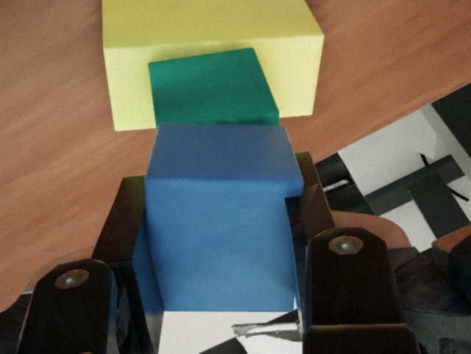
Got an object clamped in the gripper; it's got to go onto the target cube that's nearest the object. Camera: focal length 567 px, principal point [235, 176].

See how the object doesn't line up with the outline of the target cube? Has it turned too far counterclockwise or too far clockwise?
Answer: clockwise
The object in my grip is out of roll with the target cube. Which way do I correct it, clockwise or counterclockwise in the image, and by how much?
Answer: Counterclockwise, by 7°.
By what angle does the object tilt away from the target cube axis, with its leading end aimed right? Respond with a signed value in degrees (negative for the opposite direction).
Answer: 5
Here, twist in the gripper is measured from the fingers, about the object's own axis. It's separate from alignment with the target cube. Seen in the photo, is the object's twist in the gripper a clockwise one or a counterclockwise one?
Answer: It's a clockwise twist.
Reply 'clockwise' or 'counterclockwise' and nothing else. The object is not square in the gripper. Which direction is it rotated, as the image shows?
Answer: clockwise
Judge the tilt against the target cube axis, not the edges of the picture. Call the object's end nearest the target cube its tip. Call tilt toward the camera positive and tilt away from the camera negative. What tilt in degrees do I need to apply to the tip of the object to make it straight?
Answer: +19°
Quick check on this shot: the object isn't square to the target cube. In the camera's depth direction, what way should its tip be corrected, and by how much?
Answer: Toward the camera, 19°
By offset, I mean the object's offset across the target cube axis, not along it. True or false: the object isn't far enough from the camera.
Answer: True
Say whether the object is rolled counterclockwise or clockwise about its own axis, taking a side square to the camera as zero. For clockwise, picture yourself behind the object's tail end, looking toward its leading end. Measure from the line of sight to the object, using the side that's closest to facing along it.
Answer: Clockwise
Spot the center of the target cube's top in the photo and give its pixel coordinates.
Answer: [223, 166]
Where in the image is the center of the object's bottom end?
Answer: [221, 183]
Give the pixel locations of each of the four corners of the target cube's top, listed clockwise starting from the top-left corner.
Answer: [155, 130], [280, 110], [280, 196], [172, 215]
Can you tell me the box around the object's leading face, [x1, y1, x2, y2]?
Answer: [158, 122, 286, 238]
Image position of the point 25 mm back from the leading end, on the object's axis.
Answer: [222, 239]
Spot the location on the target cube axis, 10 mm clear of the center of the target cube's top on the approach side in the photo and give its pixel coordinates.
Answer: [230, 194]
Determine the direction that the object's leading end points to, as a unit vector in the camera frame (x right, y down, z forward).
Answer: [-0.03, -0.43, 0.90]
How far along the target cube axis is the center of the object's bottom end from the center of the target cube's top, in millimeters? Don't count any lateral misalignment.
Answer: 8.1 mm
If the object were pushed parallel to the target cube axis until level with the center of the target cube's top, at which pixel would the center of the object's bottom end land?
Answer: [216, 160]
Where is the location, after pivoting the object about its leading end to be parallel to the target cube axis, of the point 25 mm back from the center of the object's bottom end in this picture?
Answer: [241, 266]
